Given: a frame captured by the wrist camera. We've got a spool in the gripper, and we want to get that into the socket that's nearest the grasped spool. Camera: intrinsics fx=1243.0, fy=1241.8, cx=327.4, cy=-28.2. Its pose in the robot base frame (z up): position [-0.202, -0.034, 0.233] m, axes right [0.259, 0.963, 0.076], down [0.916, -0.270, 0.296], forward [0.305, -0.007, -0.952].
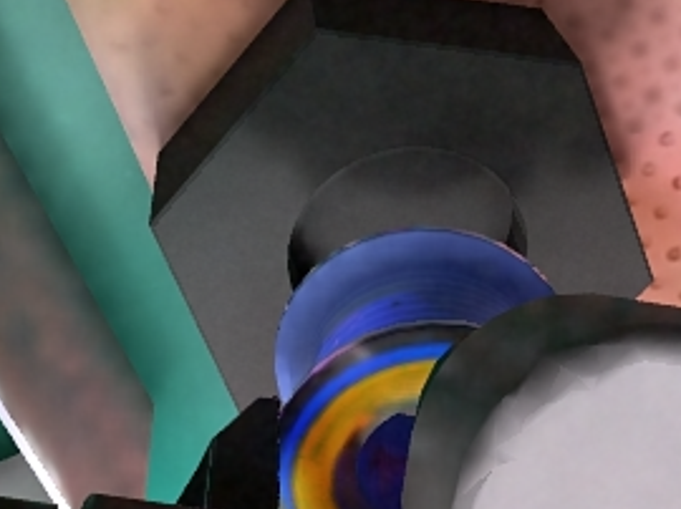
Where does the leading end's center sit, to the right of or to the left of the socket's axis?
left
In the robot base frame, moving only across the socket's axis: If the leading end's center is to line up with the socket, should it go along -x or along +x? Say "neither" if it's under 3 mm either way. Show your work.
Move right ≈ 1.8 mm, along [0.02, 1.00, 0.00]
Move to the far side ≈ 9.5 mm, along [1.00, -0.02, 0.00]
x: 1.8 × 0.02 + 9.5 × 1.0 = 9.5 mm
So: +x
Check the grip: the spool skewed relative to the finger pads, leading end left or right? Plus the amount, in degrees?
2° right
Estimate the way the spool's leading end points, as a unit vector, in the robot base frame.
[0.04, 0.11, -0.99]
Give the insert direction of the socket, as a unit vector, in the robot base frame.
[0.00, 0.00, -1.00]
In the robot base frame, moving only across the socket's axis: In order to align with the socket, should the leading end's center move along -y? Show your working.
Move right ≈ 1.8 mm, along [0.02, 1.00, 0.00]
Move to the far side ≈ 9.5 mm, along [1.00, -0.02, 0.00]
y: 1.8 × 1.0 + 9.5 × -0.02 = 1.6 mm
So: no
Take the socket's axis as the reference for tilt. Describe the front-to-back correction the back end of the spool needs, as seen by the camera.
Leaning away from the camera
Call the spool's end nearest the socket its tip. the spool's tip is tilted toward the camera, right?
no
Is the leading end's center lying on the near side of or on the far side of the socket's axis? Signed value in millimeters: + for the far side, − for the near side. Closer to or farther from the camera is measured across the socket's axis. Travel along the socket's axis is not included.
-9.5
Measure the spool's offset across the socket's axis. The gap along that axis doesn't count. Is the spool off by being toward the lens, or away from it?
Toward the lens, 9.5 mm.
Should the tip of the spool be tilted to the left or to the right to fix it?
The tip should be tilted to the left.
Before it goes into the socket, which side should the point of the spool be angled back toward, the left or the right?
It should be angled back toward the left.
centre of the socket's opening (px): (408,255)
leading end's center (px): (422,356)
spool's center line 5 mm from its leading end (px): (424,376)
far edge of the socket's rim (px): (434,355)
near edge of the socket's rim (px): (380,148)
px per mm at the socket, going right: 5.5
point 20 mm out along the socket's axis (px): (424,316)
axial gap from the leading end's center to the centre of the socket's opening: 43.8 mm
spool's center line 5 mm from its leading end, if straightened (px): (428,376)
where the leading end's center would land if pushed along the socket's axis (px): (386,212)
